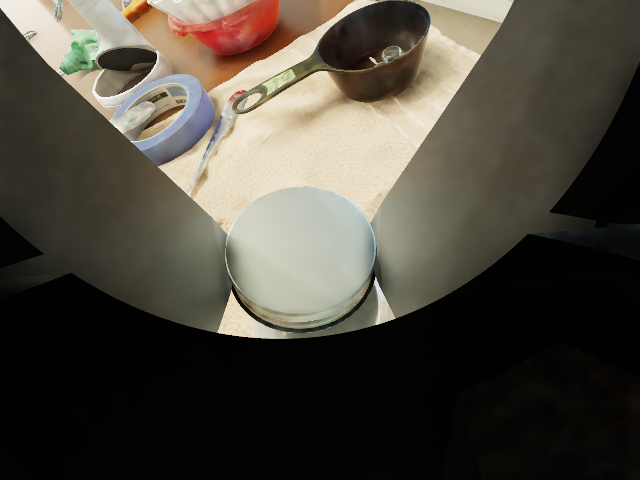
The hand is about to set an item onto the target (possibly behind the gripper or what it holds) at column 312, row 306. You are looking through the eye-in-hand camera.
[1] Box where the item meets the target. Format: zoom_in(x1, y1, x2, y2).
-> zoom_in(200, 120, 470, 390)
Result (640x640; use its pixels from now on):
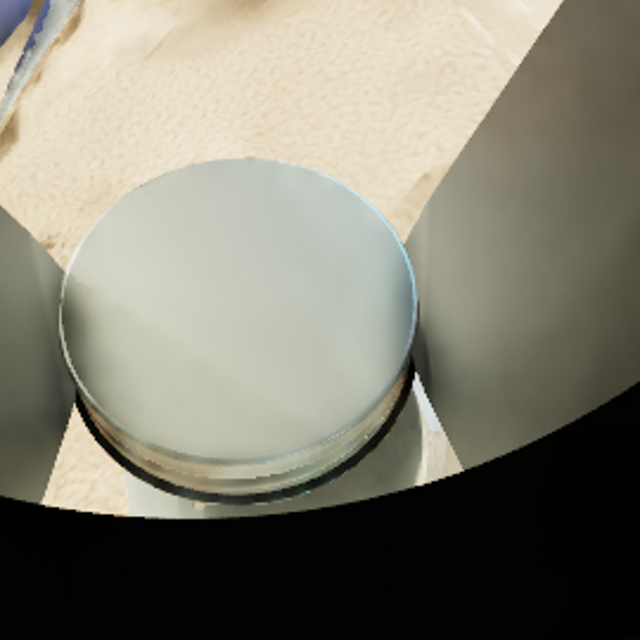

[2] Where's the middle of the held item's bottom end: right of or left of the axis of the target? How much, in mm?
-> Left, 1.3 mm

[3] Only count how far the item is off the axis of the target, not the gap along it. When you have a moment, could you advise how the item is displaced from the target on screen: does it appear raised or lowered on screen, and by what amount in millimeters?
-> Raised, 11.7 mm

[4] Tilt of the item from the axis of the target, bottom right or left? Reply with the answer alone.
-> Left

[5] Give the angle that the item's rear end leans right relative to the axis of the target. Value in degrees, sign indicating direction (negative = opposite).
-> 15

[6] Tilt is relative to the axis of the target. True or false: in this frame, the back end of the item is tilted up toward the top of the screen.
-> True
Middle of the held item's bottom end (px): (242, 336)
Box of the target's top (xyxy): [124, 305, 421, 606]
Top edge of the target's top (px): (267, 304)
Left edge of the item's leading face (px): (69, 335)
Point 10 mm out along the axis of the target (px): (240, 410)
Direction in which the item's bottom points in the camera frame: [0.01, 0.54, 0.84]
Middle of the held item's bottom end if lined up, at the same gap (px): (250, 423)
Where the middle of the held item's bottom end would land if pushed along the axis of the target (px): (257, 357)
